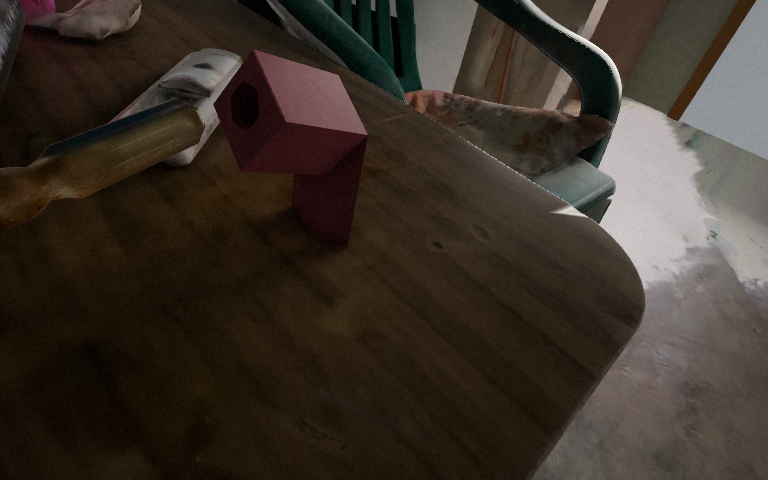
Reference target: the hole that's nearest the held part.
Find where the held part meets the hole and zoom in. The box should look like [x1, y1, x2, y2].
[0, 0, 310, 310]
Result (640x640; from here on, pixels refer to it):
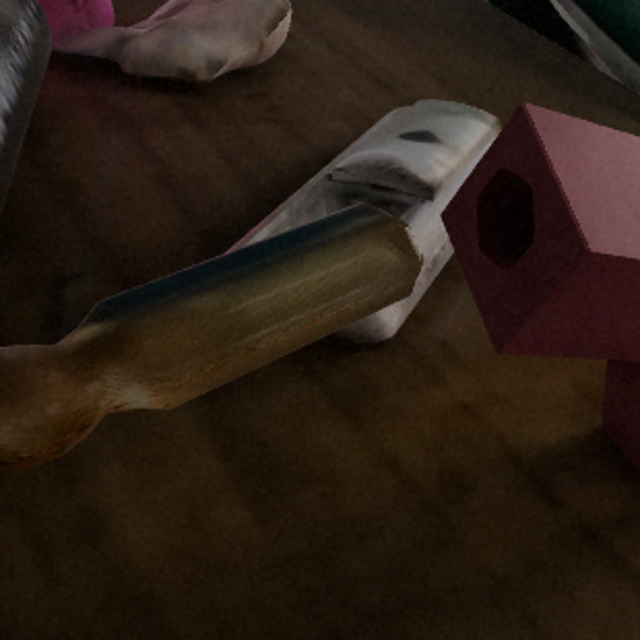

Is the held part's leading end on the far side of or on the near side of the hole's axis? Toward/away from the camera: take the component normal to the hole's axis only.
near side

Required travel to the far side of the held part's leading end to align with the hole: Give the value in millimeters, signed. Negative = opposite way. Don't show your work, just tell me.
+1.6

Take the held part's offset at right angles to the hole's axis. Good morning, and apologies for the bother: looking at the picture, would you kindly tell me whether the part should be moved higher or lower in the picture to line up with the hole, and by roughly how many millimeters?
Higher, by 5.9 mm

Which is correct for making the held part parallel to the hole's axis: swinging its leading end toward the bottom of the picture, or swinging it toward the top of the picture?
down

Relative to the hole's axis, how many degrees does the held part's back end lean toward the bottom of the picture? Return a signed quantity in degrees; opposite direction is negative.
+27
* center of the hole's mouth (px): [504, 219]
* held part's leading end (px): [402, 243]
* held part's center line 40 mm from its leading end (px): [117, 364]
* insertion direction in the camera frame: [0.60, -0.08, 0.79]
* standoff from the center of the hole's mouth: 17.7 mm
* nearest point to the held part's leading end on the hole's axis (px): [398, 200]
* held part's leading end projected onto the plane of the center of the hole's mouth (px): [507, 258]
